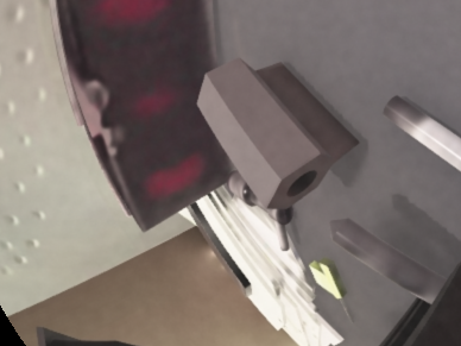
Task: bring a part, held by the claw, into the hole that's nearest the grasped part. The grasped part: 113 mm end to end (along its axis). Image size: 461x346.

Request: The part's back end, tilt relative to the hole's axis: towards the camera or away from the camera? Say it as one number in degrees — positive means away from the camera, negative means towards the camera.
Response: 2
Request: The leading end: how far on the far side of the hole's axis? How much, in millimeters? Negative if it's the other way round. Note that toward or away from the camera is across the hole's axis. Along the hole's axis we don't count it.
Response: -3.4
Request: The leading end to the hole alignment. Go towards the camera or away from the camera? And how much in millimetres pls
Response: Away, 3.4 mm
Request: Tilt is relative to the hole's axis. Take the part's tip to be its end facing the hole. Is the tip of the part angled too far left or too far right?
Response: Too far left
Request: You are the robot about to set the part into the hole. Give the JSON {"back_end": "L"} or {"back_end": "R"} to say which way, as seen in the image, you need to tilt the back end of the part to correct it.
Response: {"back_end": "L"}
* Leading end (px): (330, 221)
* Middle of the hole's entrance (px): (302, 184)
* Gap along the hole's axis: 14.4 mm
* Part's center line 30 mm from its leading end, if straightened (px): (410, 301)
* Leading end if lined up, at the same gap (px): (334, 220)
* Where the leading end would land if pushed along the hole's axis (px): (296, 183)
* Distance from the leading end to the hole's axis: 3.5 mm
